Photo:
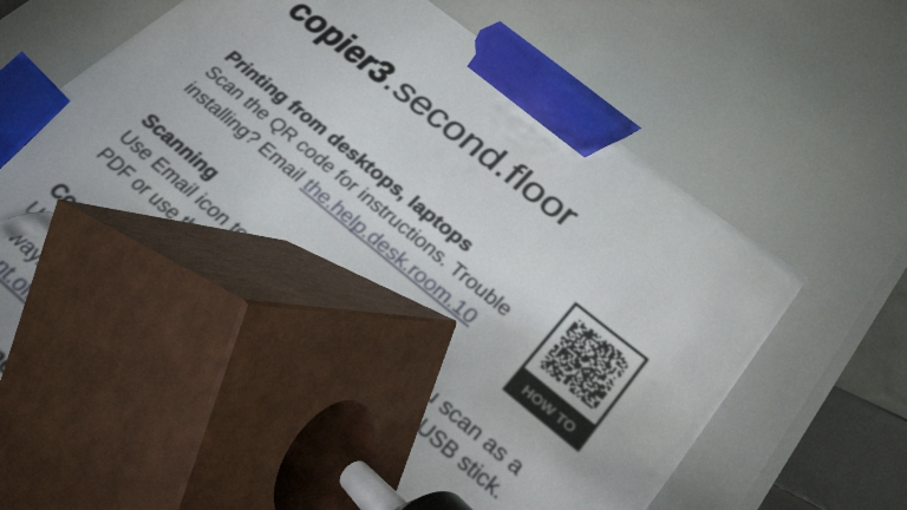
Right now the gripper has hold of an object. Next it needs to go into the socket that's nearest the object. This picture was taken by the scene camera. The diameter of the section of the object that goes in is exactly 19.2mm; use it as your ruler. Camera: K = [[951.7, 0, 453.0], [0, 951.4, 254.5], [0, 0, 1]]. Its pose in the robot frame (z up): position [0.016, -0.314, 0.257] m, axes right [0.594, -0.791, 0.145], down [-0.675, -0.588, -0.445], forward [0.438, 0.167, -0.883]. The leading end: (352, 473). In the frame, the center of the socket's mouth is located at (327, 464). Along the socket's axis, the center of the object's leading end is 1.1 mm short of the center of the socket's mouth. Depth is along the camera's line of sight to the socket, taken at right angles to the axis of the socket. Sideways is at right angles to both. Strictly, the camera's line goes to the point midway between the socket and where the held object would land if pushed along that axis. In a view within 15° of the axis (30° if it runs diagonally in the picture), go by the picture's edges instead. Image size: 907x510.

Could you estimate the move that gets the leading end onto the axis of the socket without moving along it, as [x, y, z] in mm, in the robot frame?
[-2.5, 2.6, 5.3]

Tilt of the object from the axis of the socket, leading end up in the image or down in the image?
Up

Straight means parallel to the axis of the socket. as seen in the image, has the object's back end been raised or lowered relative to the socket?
it's been lowered.

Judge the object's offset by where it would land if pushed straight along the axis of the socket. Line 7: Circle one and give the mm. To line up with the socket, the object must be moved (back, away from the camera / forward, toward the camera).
Forward, toward the camera, 6 mm

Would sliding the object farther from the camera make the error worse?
Yes

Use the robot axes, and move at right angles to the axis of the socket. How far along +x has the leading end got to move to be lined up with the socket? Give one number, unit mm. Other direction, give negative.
-2

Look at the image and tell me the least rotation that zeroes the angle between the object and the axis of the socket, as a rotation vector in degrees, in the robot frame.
[2, 5, 11]

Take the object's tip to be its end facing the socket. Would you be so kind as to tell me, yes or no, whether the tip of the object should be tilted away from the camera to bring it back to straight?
No
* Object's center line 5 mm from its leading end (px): (369, 491)
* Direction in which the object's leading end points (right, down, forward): [-0.62, -0.44, 0.65]
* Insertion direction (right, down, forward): [-0.77, -0.33, 0.54]
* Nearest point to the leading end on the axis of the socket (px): (331, 467)
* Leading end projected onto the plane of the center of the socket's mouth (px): (347, 470)
